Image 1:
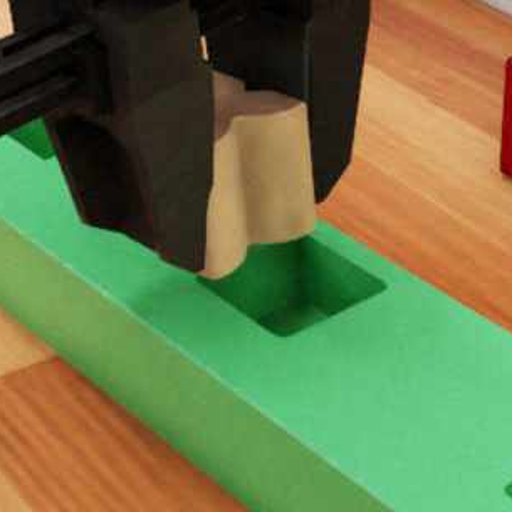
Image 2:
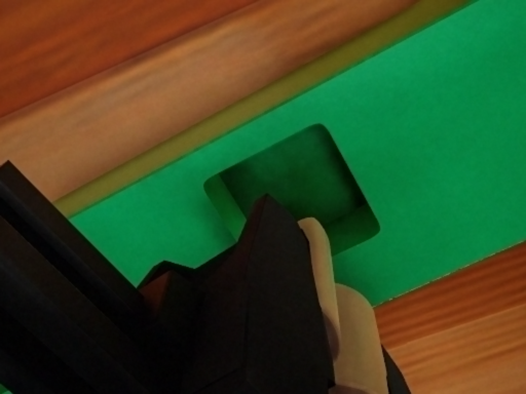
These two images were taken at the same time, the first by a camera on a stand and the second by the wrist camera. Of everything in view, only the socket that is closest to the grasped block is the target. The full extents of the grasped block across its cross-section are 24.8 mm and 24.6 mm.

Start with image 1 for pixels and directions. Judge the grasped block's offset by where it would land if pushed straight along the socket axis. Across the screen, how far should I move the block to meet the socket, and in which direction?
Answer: 11.7 mm to the right
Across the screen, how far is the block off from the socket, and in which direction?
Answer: 11.7 mm to the left
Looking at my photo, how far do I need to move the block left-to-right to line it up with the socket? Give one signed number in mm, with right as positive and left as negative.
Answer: +11.7 mm
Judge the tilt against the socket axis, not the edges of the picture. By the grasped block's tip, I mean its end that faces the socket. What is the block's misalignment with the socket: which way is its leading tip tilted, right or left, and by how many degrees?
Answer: Right, 4 degrees
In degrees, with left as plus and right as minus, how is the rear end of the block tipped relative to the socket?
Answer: +4°
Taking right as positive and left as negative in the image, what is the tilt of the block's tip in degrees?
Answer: 4°
